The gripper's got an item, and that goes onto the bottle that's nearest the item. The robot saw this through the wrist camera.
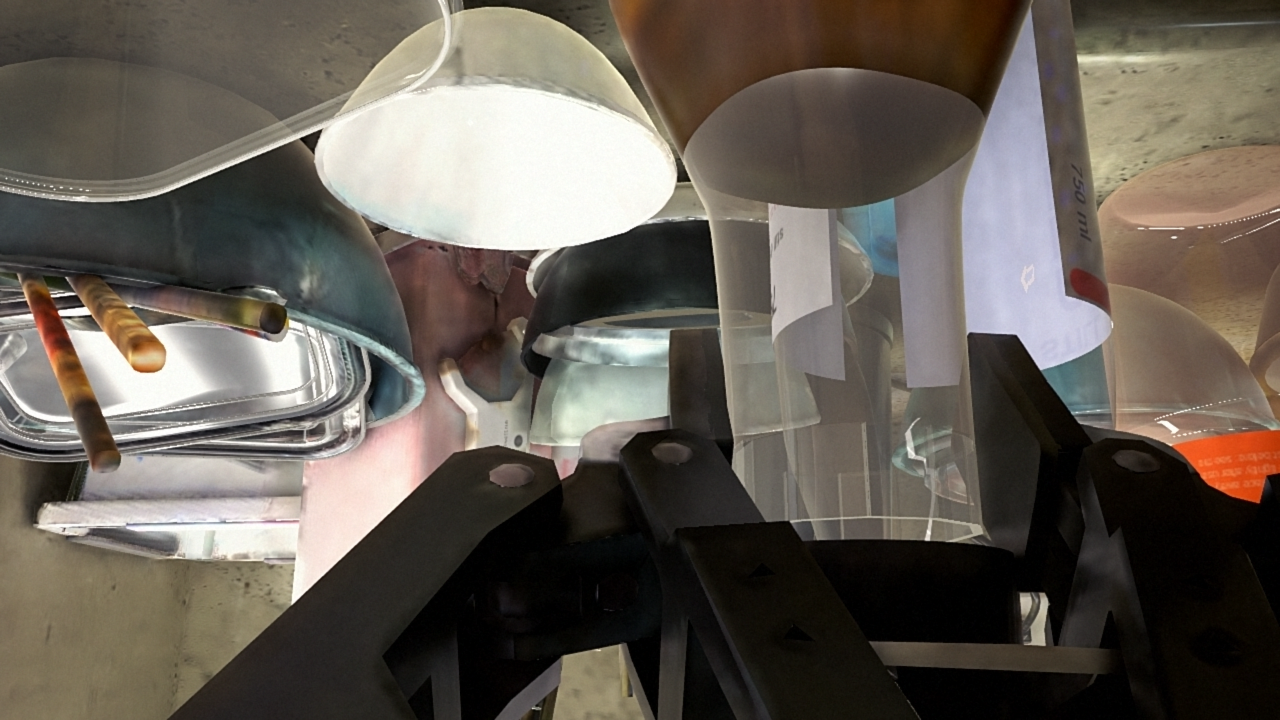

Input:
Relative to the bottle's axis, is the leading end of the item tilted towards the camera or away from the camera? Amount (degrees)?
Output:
towards, 1 degree
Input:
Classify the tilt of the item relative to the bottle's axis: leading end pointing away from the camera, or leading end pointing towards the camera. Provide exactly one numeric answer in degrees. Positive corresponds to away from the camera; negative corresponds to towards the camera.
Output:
-1
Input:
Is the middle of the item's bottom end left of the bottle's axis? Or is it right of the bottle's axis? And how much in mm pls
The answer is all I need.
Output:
right, 0.5 mm
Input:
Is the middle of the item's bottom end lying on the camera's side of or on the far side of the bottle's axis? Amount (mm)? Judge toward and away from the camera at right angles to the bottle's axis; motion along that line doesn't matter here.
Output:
camera's side, 4.5 mm
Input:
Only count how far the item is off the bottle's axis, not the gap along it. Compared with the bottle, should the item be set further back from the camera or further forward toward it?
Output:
Further back
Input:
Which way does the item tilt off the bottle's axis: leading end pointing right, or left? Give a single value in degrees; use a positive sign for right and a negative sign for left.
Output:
1
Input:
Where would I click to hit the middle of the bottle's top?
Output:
[854, 534]
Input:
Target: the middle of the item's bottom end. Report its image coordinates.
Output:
[858, 556]
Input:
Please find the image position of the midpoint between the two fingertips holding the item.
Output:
[833, 389]
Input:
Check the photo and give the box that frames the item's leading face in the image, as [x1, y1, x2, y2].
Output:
[710, 538, 1015, 570]
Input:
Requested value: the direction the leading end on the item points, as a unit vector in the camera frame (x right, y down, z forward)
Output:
[0.02, -0.96, 0.27]
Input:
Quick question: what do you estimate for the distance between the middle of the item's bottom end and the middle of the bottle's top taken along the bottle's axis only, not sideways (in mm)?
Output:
3.6 mm
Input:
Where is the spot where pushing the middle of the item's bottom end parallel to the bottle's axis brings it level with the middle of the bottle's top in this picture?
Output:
[857, 530]
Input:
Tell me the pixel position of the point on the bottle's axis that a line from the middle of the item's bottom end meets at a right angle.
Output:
[855, 560]
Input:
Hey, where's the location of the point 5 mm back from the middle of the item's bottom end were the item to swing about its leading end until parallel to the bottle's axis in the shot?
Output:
[861, 594]
